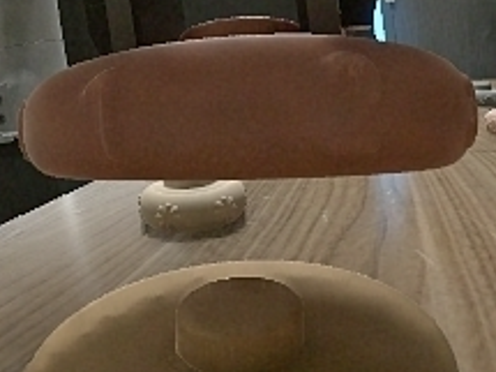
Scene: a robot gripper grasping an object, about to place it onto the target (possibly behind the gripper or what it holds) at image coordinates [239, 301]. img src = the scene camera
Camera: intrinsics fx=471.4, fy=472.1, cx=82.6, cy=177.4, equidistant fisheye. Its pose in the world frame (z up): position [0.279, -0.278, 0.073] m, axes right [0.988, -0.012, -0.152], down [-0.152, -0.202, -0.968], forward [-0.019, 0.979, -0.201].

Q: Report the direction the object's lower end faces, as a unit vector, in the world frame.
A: [-0.11, -0.15, -0.98]
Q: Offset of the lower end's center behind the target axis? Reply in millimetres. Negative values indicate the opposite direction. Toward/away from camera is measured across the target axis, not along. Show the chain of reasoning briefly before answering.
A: Lower end at (250, 167), target at (239, 301)
Gap along the axis ≈ 25.1 mm
Pushed straight on, it lands at (255, 284)
Its miss has a component of 16.1 px away from the viewer
Scale that way ≈ 2.27 px/mm
Offset = 16.1 / 2.27 = 7.1 mm
Answer: 7.1
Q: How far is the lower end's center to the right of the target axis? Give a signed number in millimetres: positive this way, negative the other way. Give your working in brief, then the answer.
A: Lower end at (250, 167), target at (239, 301)
Gap along the axis ≈ 25.1 mm
Pushed straight on, it lands at (255, 284)
Its miss has a component of 17.2 px to the right
Scale that way ≈ 4.85 px/mm
Offset = 17.2 / 4.85 = 3.5 mm
Answer: 3.5
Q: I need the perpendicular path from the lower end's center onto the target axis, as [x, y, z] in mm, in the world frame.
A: [-5.6, -5.6, 0.0]
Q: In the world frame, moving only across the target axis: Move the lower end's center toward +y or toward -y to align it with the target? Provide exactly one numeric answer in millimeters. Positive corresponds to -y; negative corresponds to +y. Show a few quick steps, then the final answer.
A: Move to the right ≈ -3.5 mm, along [0.95, -0.32, 0.00]
Move away from the viewer ≈ -7.1 mm, along [0.32, 0.95, 0.00]
y: -3.5 × -0.32 + -7.1 × 0.95 = -5.6 mm
Answer: 5.6
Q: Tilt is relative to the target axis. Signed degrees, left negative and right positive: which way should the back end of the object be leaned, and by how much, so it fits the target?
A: -3°
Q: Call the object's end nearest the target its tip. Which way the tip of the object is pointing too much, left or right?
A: It points too much to the left.
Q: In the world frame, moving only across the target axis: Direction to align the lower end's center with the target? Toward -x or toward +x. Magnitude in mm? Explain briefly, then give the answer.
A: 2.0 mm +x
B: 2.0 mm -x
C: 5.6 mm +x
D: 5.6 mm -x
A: Move to the right ≈ -3.5 mm, along [0.95, -0.32, 0.00]
Move away from the viewer ≈ -7.1 mm, along [0.32, 0.95, 0.00]
x: -3.5 × 0.95 + -7.1 × 0.32 = -5.6 mm
Answer: D
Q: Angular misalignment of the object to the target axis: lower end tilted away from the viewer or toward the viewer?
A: toward
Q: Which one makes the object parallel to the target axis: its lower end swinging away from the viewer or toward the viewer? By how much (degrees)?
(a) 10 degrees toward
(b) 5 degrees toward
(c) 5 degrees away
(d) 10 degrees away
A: d
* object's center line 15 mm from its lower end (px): (246, 90)
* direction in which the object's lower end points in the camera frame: [0.04, 1.00, 0.05]
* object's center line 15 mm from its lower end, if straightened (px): (242, 89)
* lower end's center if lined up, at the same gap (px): (232, 177)
